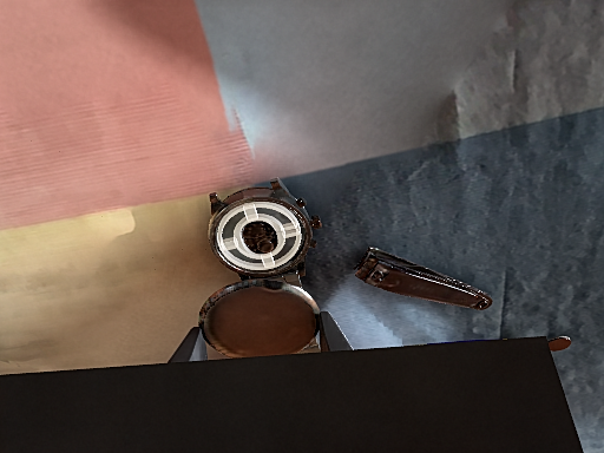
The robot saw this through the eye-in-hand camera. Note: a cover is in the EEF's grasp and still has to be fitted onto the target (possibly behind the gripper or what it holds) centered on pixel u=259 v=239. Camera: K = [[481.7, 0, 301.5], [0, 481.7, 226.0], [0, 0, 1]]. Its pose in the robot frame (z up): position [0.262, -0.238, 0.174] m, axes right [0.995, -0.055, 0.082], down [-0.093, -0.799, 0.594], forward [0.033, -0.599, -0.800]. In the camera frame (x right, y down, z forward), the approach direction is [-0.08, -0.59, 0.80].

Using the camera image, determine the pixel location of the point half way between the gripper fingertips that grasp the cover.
[261, 331]

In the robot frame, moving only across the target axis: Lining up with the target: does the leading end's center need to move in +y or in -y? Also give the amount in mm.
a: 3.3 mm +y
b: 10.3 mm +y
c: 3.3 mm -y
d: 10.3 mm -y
d

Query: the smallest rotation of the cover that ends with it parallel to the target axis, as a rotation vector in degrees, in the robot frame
[-1, 1, 0]

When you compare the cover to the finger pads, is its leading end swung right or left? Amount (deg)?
Unclear from this view: somewhere between 19° left and 17° right. A closer look or another angle would help.

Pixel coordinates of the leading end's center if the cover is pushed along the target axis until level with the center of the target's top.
[258, 219]

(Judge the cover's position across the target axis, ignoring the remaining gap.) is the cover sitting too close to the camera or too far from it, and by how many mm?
too close to the camera, 10.3 mm

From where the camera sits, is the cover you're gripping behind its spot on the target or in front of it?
In front

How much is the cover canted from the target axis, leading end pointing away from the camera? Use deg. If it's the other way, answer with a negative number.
-1

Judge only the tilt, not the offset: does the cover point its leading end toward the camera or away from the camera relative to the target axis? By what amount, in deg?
Toward, 1°

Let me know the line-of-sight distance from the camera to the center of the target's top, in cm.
20.7 cm

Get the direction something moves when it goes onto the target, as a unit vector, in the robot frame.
[0.00, 0.00, -1.00]

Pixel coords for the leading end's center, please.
[260, 321]

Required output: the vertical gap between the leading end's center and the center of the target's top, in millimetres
56.0 mm
